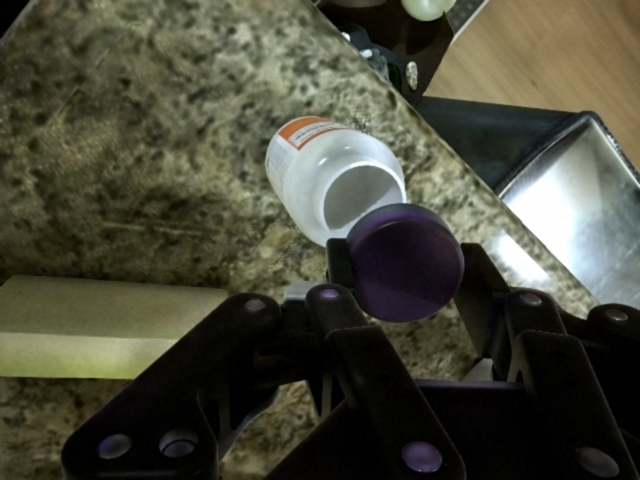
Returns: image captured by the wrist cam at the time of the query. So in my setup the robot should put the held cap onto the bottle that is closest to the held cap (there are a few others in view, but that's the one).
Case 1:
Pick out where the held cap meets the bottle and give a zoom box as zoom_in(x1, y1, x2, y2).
zoom_in(250, 70, 520, 340)
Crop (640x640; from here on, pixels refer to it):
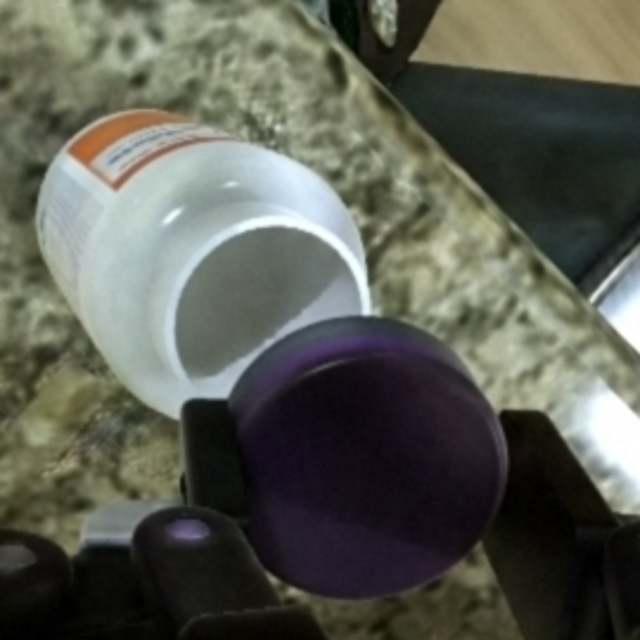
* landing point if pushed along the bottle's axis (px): (306, 398)
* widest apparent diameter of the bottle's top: 217 px
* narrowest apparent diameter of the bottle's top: 197 px
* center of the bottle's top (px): (269, 323)
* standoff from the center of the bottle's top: 19.7 mm
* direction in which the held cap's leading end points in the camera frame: [-0.02, -0.42, 0.91]
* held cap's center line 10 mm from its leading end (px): (362, 472)
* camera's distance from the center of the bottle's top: 18.9 cm

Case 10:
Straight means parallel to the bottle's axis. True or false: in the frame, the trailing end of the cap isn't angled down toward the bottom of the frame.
False

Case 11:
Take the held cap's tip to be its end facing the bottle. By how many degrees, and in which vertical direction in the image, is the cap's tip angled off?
6° up
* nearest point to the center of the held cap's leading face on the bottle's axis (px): (311, 357)
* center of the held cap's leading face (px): (350, 440)

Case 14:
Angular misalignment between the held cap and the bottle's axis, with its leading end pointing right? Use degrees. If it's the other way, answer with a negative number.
12

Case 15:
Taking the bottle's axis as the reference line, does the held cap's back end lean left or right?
left
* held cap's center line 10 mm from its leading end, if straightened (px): (376, 464)
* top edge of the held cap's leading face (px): (360, 313)

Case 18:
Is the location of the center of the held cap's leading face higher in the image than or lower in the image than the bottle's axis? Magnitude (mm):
13.0 mm lower

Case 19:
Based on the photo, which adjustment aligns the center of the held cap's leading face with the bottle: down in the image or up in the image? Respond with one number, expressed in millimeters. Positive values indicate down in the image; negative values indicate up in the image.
-13.0
